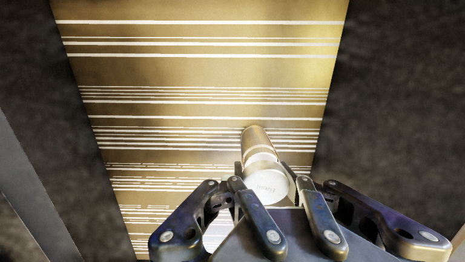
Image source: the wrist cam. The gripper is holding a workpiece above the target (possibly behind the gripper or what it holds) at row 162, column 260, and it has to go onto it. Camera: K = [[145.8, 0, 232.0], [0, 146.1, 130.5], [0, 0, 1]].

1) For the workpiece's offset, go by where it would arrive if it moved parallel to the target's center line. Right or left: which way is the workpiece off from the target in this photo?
It's off to the left.
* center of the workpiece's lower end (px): [262, 178]
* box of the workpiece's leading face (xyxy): [240, 159, 285, 194]
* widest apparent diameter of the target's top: 37 px
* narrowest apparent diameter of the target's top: 31 px
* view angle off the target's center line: 34 degrees
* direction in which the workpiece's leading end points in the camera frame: [0.00, -0.42, 0.91]
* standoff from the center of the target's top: 27.0 mm
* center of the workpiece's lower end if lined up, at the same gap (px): [265, 177]
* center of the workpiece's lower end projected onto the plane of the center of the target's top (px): [258, 162]
